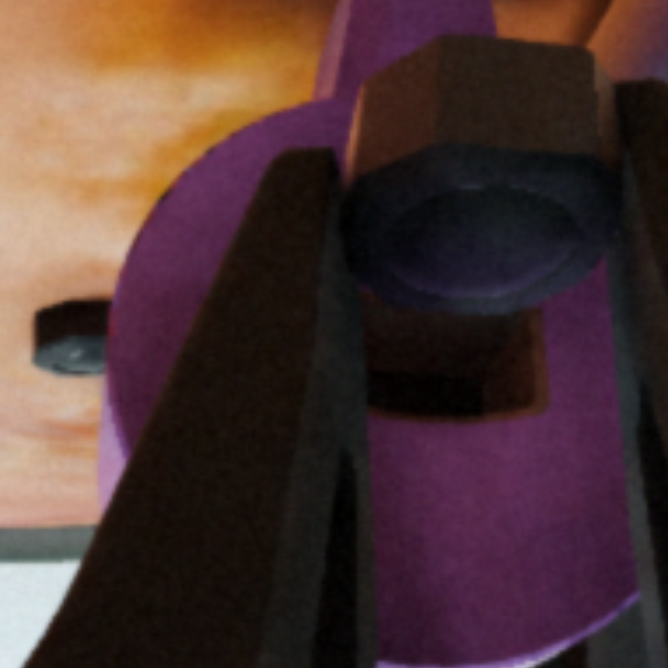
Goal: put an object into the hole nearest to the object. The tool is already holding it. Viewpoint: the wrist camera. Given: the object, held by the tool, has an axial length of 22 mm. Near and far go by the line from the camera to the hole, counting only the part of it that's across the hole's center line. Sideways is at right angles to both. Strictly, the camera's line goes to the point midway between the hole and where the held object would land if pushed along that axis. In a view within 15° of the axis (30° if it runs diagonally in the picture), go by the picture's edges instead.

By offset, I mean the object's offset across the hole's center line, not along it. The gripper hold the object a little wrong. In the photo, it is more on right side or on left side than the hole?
Left side

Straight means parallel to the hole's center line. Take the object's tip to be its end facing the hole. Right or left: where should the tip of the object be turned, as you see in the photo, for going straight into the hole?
left

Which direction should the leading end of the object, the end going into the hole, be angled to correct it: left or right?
left

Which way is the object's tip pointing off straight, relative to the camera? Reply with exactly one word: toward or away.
away

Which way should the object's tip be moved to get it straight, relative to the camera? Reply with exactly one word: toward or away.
toward
